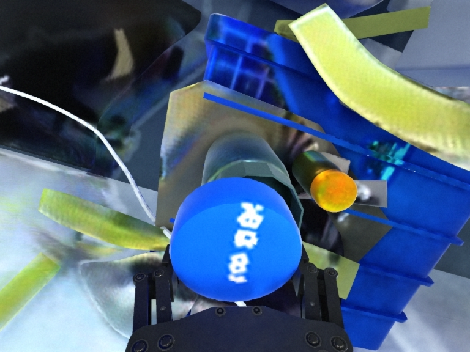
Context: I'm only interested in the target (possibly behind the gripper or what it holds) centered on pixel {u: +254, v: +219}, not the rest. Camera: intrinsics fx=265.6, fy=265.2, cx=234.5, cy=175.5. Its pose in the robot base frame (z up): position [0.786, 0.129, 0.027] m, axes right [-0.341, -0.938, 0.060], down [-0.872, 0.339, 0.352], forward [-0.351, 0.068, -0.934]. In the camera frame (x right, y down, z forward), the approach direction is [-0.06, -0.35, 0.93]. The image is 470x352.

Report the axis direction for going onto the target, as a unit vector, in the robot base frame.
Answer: [0.00, 0.00, -1.00]
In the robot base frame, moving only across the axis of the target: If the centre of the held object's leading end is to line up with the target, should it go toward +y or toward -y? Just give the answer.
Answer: -y
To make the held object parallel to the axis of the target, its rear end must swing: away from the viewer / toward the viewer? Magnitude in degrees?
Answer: Toward, 5°
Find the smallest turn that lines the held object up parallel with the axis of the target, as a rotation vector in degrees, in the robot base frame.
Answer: [3, 5, 0]
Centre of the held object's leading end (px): x=233, y=228
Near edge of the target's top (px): x=247, y=173
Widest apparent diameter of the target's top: 98 px
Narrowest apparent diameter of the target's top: 85 px
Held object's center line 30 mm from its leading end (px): x=236, y=262
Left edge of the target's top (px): x=205, y=228
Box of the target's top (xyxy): [205, 173, 302, 259]
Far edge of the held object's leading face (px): x=242, y=270
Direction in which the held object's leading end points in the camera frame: [-0.04, -0.44, 0.90]
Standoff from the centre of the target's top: 10 mm
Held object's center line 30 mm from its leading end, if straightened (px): x=237, y=258
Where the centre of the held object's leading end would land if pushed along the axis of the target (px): x=233, y=220
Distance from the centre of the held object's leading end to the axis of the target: 15 mm
